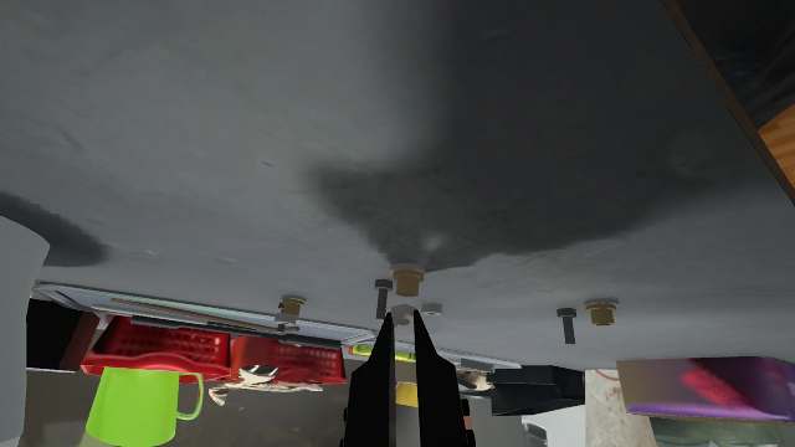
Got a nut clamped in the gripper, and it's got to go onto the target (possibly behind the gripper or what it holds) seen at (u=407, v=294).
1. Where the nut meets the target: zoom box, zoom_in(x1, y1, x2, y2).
zoom_in(350, 230, 480, 360)
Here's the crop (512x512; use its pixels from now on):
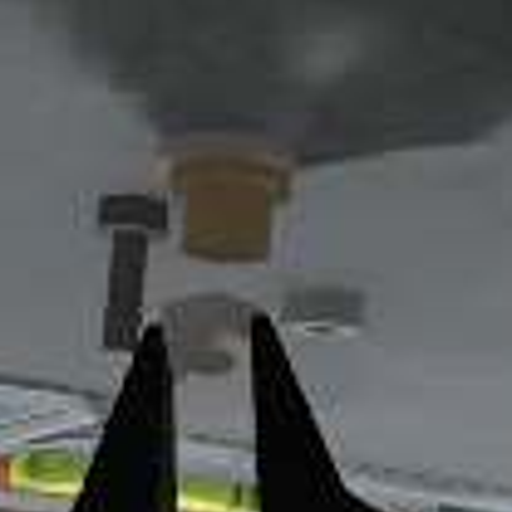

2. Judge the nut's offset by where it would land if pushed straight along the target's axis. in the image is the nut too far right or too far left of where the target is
too far left

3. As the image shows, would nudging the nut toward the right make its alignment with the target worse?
No

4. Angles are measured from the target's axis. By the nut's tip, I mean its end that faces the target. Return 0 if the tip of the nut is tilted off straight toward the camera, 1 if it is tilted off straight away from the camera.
1

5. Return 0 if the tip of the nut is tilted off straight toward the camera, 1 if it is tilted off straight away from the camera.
1

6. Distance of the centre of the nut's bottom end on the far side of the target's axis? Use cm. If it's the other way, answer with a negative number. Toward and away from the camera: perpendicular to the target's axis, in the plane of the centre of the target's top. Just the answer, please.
0.27

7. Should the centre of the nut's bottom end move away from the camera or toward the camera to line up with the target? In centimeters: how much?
0.27 cm toward
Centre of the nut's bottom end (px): (209, 322)
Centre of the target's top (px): (225, 253)
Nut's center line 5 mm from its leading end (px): (211, 362)
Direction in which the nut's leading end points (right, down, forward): [-0.03, -0.69, 0.72]
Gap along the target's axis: 0.72 cm
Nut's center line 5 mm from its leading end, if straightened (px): (206, 368)
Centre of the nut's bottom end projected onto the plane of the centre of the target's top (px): (214, 258)
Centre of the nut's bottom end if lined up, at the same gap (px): (221, 318)
